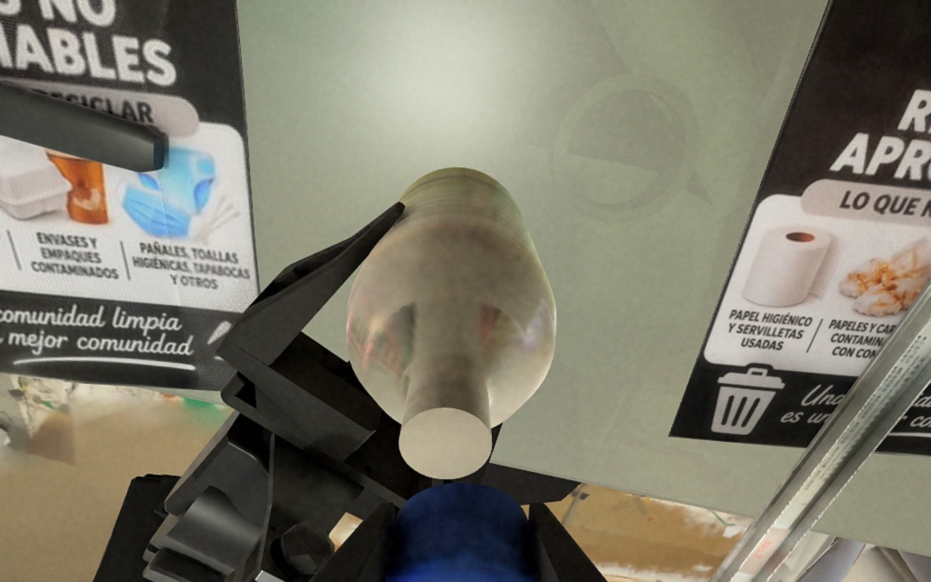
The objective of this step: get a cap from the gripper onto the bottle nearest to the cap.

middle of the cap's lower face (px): (461, 529)
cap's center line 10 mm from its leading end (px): (461, 576)
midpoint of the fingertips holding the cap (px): (461, 525)
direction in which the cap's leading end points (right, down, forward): [0.00, -0.45, 0.89]
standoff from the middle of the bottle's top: 25 mm
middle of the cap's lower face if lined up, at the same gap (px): (440, 528)
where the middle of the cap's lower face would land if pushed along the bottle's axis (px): (462, 445)
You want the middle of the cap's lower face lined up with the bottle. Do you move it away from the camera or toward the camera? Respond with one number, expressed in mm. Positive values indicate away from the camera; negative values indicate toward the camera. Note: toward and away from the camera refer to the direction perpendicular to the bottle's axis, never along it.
0
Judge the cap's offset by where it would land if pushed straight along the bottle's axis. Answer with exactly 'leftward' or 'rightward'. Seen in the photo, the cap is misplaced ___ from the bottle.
rightward
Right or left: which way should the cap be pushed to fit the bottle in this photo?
It should be pushed to the left.
